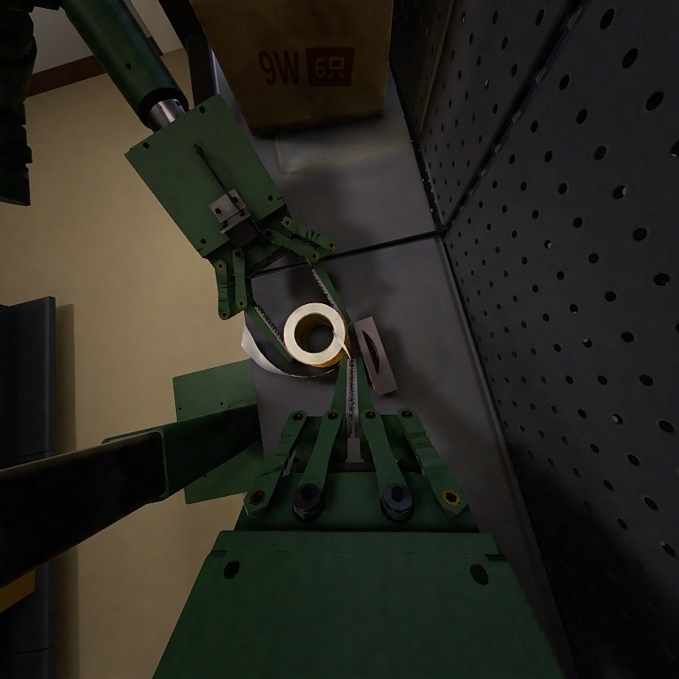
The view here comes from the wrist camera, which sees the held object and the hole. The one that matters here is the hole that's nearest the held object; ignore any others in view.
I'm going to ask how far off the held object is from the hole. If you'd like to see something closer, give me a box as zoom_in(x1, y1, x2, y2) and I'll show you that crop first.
zoom_in(290, 300, 420, 430)
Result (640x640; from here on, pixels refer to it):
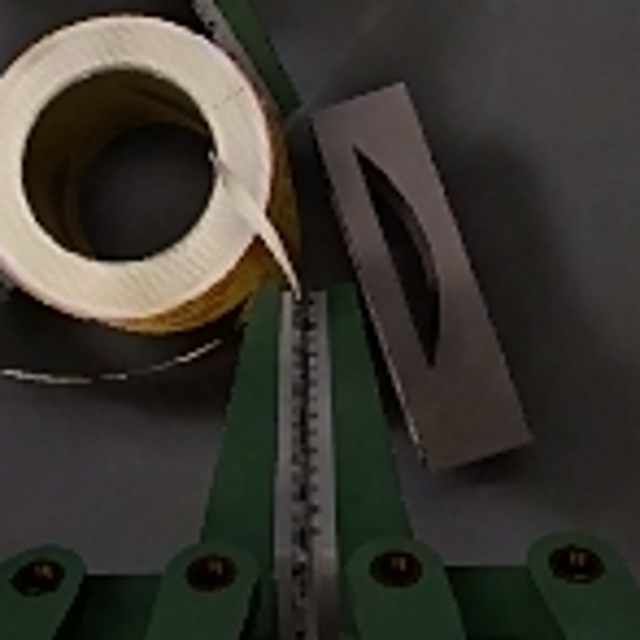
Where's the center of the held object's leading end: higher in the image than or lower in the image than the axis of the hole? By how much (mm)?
15.8 mm lower
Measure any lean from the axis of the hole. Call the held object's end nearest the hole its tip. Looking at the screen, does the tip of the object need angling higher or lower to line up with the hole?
Higher
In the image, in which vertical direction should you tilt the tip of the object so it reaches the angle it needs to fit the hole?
Up
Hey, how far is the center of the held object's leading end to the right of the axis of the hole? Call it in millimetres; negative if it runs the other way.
-26.1
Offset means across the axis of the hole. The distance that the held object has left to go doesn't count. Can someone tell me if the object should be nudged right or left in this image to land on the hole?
It should be nudged right.
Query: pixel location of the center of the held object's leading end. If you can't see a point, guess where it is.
[287, 317]
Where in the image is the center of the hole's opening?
[410, 250]
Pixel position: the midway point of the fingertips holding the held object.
[307, 348]
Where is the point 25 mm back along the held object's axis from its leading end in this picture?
[282, 304]
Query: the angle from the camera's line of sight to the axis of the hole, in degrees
7
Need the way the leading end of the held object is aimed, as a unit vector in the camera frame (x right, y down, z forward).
[0.08, 0.20, 0.98]
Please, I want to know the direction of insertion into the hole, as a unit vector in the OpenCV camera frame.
[0.09, 0.16, 0.98]
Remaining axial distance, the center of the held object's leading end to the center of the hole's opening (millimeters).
Can't tell exactly when looking along the axis: about 0 to 23 mm. A side view would settle it.
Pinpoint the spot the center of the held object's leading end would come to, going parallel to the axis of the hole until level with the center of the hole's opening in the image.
[292, 322]
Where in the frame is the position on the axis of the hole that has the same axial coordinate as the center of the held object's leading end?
[414, 239]
